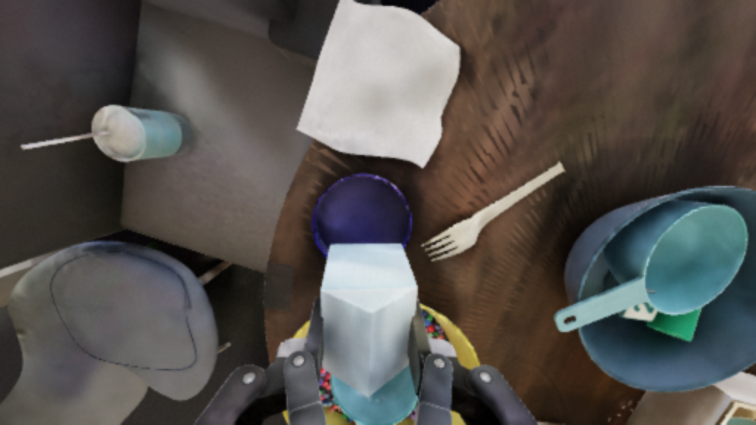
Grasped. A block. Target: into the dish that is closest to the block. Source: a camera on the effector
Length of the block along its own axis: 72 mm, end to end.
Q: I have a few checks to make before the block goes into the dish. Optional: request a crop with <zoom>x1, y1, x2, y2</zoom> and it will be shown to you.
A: <zoom>280, 100, 600, 420</zoom>
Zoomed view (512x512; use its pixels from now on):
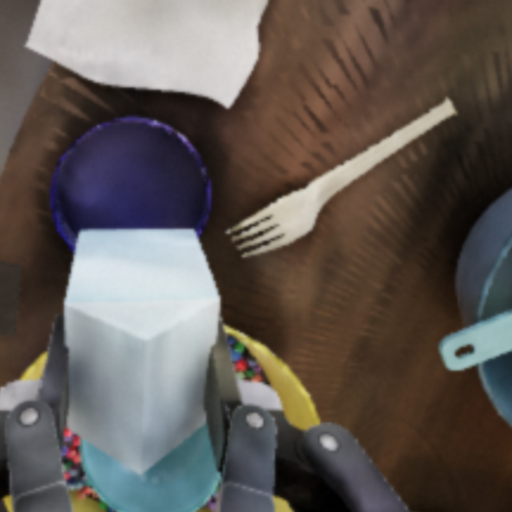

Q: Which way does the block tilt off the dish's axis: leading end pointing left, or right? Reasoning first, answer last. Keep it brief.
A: Leading end at (135, 281)
50 mm back along its center line: (144, 360)
If it were straight, that would be at (127, 348)
The difference has a component of 18.5 px right
At about 3.02 px/mm, that's 18.5 / 3.02 = 6.1 mm
Its rear end leans asin(6.1 / 50) = 7° that way, so its leading end points left
So: Left

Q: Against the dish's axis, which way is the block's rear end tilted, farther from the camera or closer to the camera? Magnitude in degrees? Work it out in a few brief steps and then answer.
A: Leading end at (135, 281)
50 mm back along its center line: (144, 360)
If it were straight, that would be at (127, 348)
The difference has a component of 10.4 px farther from the camera
At about 2.67 px/mm, that's 10.4 / 2.67 = 3.9 mm
Its rear end leans asin(3.9 / 50) = 4° that way, so its leading end points closer to the camera
So: 4 degrees farther

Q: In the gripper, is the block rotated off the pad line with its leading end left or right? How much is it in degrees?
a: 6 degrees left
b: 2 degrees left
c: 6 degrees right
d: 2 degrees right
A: b

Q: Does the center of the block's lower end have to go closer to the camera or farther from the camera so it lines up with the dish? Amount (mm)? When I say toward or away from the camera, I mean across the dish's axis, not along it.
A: 15.5 mm closer

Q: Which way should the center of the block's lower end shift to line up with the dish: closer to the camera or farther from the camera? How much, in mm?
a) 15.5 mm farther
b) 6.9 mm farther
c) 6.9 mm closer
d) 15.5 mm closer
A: d

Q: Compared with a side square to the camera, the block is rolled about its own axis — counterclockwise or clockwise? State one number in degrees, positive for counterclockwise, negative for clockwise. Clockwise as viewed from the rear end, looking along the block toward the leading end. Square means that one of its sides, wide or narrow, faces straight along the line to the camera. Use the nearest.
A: -7

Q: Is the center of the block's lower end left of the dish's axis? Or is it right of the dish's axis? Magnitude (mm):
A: 9.4 mm right

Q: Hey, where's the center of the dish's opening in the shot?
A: (130, 200)

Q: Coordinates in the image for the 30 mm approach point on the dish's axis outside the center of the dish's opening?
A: (126, 216)

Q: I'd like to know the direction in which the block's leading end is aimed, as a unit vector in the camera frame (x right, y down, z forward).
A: [-0.10, -0.33, 0.94]

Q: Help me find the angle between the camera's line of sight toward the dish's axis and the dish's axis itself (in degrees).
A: 16

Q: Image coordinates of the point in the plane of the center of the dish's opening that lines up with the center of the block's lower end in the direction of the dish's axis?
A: (142, 228)
